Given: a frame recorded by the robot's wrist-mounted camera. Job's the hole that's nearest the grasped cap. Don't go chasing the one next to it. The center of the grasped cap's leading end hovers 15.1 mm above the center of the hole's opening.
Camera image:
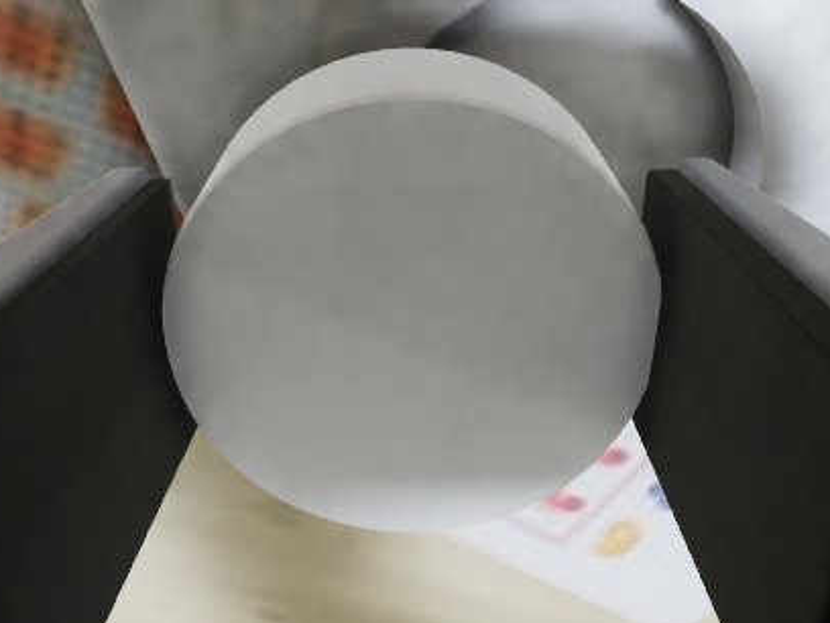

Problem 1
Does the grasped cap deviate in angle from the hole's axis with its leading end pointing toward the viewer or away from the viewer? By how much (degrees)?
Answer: away, 1 deg

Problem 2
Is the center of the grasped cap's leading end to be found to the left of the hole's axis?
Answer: yes

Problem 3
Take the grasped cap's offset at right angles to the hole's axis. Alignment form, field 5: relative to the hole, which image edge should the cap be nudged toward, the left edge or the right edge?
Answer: Right edge

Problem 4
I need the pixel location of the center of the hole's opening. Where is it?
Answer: (561, 195)

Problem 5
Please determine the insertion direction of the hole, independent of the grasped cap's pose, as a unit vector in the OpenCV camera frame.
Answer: [-0.02, -0.57, 0.82]

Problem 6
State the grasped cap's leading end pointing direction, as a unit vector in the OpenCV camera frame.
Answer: [-0.02, -0.55, 0.83]

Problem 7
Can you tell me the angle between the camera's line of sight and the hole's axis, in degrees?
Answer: 24 deg

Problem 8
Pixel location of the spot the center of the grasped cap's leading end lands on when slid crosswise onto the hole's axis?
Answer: (580, 241)

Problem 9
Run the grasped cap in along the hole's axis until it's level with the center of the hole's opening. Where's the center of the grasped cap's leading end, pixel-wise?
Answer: (411, 222)

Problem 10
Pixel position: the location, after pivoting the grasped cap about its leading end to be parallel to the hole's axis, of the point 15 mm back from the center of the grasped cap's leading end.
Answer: (414, 333)
